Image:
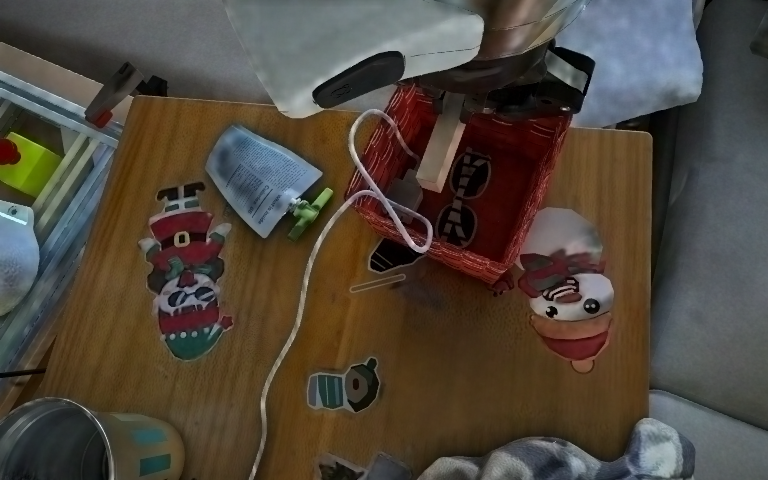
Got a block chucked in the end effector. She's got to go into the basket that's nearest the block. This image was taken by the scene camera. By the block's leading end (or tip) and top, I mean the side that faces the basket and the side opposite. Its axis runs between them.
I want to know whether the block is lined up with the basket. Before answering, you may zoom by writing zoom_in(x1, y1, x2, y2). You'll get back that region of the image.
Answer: zoom_in(250, 10, 690, 450)
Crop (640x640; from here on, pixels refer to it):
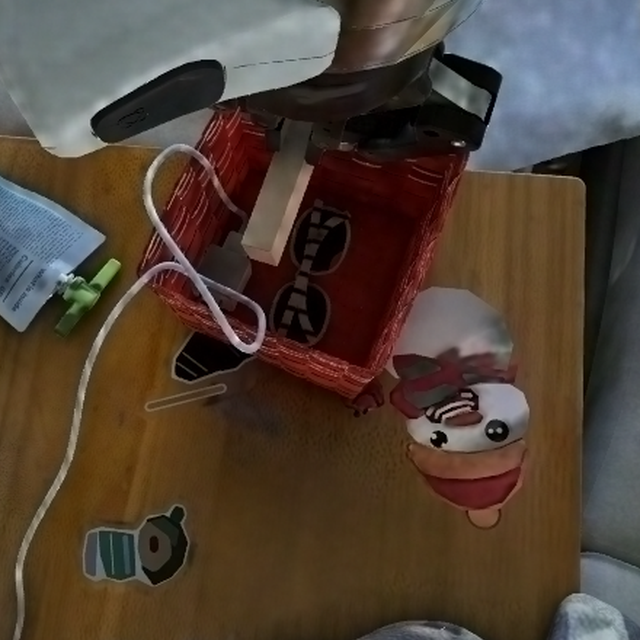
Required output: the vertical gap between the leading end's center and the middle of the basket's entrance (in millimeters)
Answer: 16.2
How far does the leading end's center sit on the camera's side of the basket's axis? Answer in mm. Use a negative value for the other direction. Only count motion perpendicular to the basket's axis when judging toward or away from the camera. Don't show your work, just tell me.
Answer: -6.9
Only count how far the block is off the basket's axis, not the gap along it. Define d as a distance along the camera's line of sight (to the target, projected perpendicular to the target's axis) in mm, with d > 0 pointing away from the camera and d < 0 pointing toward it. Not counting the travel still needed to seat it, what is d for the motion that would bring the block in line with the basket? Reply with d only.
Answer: -6.9
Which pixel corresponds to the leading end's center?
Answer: (289, 191)
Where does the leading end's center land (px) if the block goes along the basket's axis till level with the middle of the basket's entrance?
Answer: (289, 206)
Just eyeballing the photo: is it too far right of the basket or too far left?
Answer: It's too far left.
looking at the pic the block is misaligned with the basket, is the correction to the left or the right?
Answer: to the right
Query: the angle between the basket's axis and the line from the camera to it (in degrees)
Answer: 25
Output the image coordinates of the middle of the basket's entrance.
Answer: (301, 218)
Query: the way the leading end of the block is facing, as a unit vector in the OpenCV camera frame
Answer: [0.23, 0.17, 0.96]
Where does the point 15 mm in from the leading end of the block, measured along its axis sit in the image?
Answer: (285, 180)
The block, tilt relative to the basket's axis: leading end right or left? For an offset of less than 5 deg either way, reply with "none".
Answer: Right
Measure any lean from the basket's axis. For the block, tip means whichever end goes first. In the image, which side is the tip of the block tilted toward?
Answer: Right
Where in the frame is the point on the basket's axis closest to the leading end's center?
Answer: (301, 204)
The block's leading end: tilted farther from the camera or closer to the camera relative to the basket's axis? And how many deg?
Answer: 7 deg farther
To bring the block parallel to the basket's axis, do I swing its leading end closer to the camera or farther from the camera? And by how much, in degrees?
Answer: 7 deg closer
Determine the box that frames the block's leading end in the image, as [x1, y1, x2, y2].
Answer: [249, 118, 329, 266]
